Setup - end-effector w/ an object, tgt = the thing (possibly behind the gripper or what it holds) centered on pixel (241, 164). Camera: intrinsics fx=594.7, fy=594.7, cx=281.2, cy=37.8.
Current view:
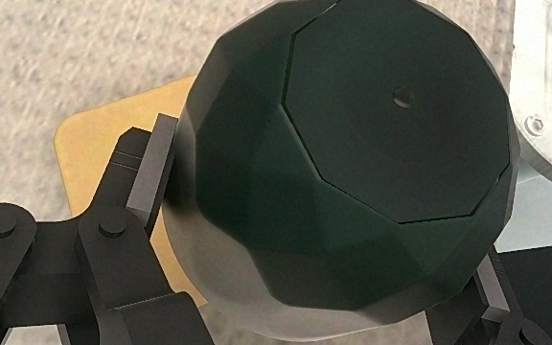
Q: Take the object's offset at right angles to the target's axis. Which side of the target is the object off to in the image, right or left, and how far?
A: Right, 14 mm

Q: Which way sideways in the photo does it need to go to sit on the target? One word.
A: left

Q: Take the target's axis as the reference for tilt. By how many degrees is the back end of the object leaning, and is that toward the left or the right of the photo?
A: 7.5°, toward the right.

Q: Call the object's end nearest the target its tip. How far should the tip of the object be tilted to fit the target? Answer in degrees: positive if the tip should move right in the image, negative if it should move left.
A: +7.5°

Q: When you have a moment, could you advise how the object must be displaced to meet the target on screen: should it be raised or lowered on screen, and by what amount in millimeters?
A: Raised, 14 mm

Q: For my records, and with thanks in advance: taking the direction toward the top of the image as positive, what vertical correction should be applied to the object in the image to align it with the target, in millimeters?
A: +14 mm

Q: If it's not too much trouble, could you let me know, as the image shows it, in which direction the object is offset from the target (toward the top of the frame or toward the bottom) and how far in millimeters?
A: Toward the bottom of the frame, 14 mm

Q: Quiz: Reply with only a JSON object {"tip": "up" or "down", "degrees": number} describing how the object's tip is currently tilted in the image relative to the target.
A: {"tip": "down", "degrees": 5.7}
